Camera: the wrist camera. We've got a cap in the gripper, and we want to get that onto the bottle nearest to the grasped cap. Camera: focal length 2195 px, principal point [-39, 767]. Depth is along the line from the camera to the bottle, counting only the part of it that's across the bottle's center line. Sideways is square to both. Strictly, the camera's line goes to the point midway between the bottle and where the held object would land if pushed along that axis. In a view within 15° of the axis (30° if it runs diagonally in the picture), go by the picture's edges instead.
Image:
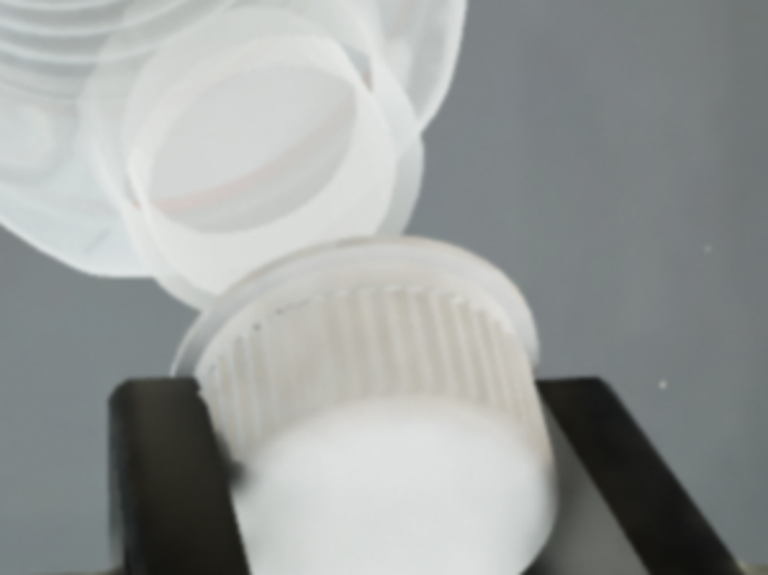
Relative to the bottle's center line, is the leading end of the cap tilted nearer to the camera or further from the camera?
Nearer
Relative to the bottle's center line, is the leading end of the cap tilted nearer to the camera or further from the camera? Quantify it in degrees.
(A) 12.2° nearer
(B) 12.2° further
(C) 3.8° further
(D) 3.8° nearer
A
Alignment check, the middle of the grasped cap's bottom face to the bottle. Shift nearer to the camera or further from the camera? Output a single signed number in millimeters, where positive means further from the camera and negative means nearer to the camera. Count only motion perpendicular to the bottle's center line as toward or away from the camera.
1
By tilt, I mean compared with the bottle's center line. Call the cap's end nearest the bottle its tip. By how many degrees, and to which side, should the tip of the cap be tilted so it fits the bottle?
10.2° to the left
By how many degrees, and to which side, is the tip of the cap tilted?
10.2° to the right
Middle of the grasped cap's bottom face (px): [350, 371]
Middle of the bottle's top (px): [270, 187]
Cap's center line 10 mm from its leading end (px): [369, 468]
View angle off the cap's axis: 45.6°
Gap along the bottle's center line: 33 mm
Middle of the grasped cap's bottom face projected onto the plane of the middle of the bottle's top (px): [262, 184]
